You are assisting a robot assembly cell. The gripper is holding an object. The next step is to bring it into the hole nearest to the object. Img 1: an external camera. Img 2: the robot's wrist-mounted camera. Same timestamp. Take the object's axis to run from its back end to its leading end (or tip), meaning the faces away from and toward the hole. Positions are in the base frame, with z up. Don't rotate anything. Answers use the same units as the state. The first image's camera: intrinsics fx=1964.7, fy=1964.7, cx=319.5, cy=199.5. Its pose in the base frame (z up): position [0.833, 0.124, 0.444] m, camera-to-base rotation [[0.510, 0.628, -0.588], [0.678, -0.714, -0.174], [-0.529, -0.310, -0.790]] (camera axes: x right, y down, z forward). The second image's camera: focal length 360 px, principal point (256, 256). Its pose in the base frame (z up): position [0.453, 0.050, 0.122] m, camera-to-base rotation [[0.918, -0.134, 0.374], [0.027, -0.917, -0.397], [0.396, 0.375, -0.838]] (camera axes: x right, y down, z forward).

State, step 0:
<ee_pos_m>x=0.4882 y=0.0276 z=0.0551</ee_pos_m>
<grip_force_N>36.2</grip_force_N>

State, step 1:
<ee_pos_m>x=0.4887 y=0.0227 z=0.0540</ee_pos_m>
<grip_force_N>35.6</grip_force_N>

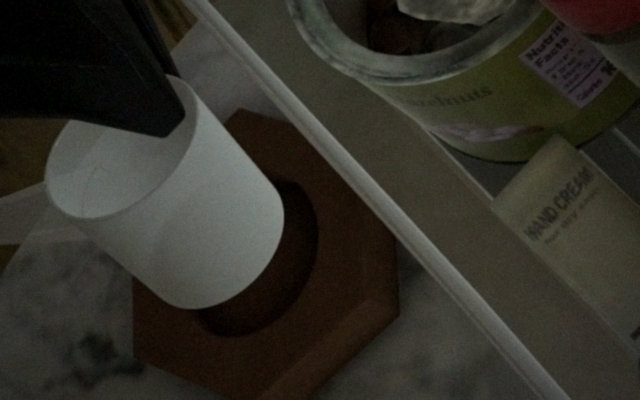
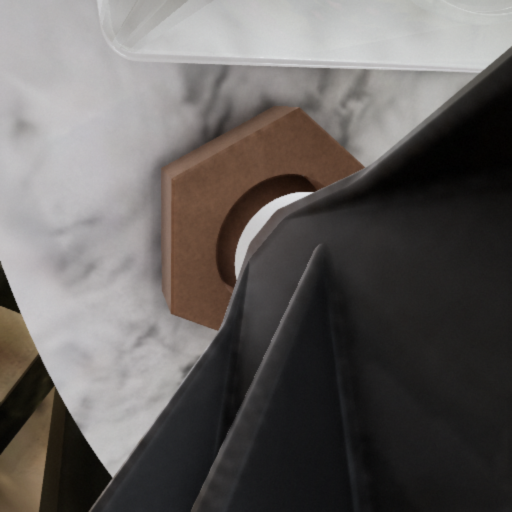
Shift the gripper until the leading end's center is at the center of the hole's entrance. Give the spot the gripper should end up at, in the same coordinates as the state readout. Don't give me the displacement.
x=0.4884 y=0.0235 z=0.0425
